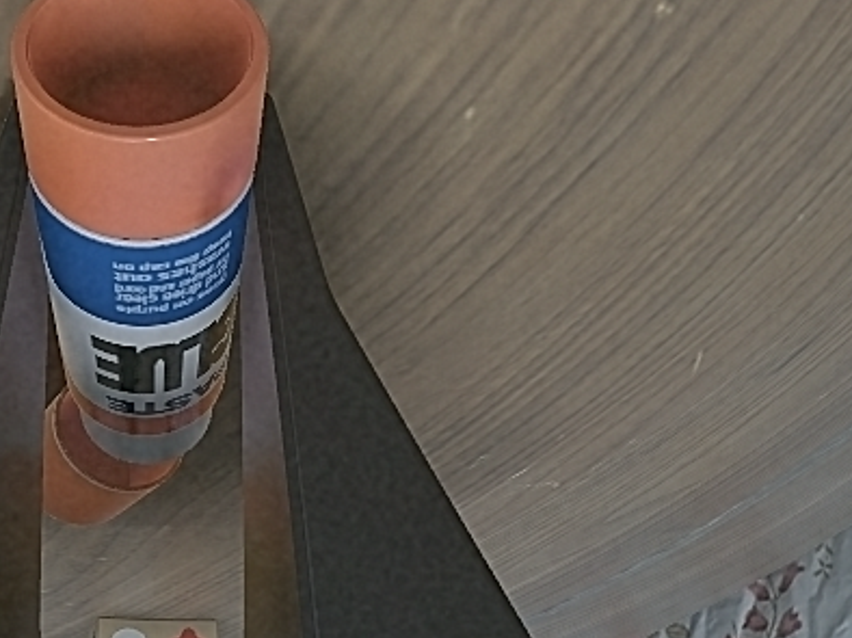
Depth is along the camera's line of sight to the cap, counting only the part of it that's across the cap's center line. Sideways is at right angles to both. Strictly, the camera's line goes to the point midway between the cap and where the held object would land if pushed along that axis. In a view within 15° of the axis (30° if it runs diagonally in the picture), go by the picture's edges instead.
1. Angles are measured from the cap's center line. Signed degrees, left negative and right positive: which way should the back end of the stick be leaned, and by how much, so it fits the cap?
+16°

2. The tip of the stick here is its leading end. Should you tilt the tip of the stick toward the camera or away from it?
toward
